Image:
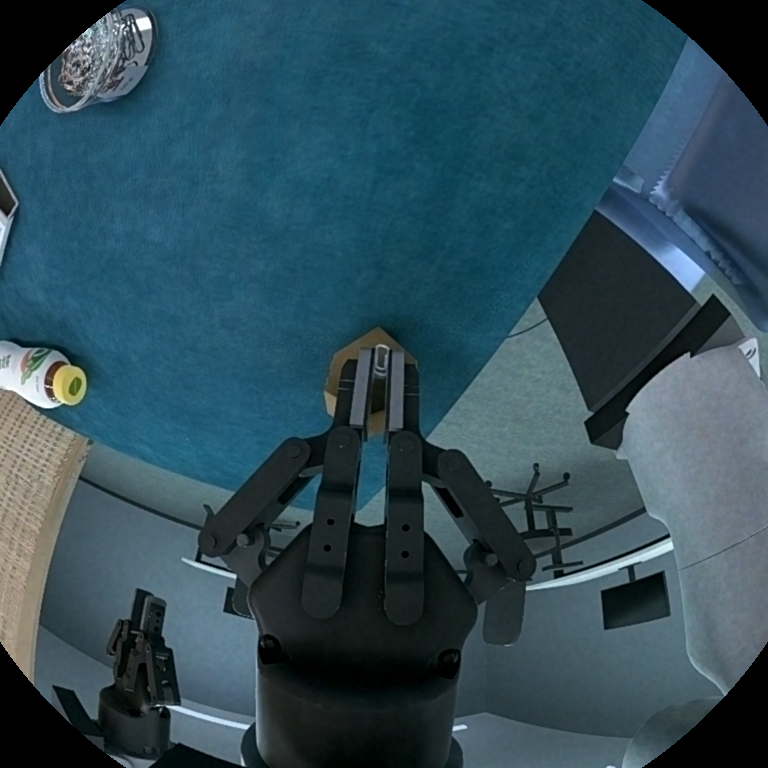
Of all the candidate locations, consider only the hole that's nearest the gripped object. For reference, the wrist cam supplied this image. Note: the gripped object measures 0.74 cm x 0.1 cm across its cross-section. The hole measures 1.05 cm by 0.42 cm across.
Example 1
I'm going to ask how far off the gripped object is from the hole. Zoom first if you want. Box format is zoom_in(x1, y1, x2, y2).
zoom_in(330, 310, 430, 410)
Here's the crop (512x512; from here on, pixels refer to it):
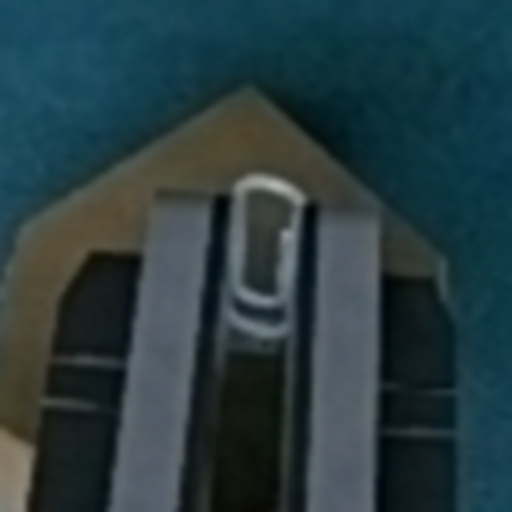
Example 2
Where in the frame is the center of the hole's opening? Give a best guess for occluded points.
(218, 331)
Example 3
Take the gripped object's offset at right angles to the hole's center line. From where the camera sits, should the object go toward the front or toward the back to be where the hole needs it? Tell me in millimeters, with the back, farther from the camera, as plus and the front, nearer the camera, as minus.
+5.1 mm
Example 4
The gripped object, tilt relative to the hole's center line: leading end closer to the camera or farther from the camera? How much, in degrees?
16° farther
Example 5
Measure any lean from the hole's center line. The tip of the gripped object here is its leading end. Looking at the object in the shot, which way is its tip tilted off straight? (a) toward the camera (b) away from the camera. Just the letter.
b
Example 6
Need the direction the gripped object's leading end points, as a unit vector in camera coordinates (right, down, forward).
[-0.04, 0.43, 0.90]
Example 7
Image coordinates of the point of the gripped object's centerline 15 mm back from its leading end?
(261, 256)
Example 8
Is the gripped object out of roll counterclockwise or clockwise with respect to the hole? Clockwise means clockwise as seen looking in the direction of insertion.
Clockwise
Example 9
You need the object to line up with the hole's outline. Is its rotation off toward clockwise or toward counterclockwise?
It's off toward clockwise.
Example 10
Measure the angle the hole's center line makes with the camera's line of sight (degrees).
43
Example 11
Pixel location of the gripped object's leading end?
(256, 332)
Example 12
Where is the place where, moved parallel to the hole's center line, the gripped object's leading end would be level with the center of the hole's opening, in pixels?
(255, 369)
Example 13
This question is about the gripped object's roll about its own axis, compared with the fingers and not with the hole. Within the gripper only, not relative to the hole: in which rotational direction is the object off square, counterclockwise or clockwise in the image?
Clockwise
